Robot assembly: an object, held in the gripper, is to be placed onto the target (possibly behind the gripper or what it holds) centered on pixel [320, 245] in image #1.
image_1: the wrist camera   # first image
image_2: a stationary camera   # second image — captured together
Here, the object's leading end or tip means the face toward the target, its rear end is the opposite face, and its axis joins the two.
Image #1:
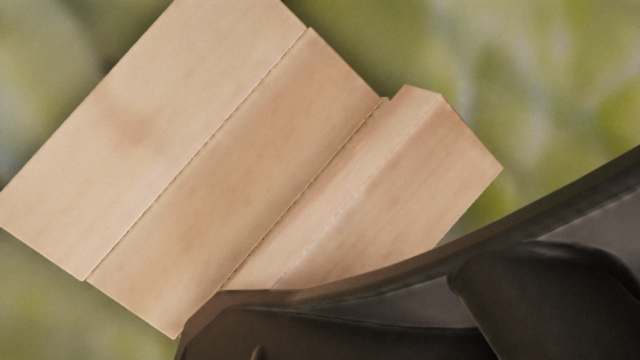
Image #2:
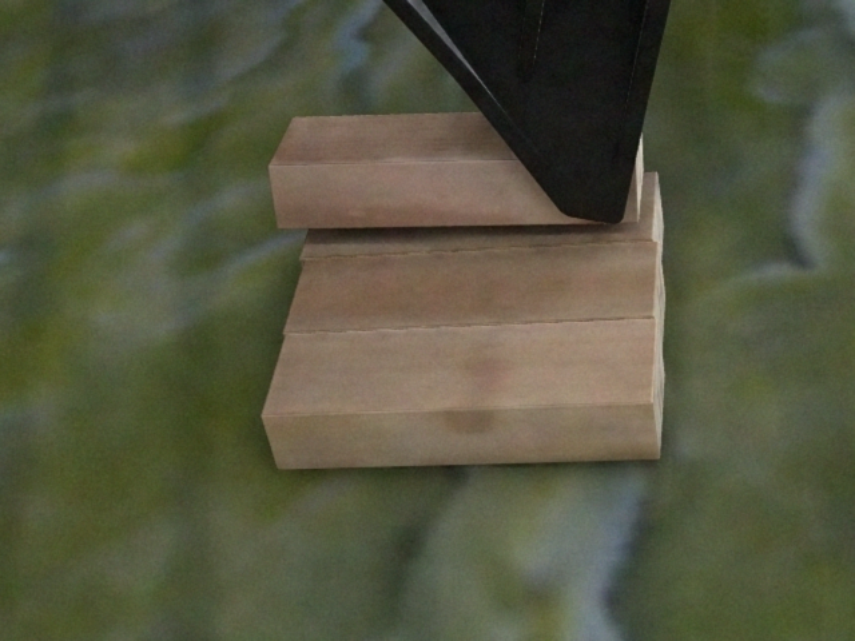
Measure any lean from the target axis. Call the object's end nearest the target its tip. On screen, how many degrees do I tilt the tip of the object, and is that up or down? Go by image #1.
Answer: 8.6°, down

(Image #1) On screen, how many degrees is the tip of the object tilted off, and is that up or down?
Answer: 8.6°, up

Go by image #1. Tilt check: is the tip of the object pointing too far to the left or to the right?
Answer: left

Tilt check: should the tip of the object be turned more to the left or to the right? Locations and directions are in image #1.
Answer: right

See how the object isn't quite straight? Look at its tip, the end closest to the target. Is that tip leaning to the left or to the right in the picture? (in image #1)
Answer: Left

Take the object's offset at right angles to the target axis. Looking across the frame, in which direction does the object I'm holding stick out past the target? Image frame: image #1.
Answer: To the right.

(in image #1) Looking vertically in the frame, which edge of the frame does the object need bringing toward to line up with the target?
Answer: The bottom edge

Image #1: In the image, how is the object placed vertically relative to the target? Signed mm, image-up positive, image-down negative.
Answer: +3.0 mm
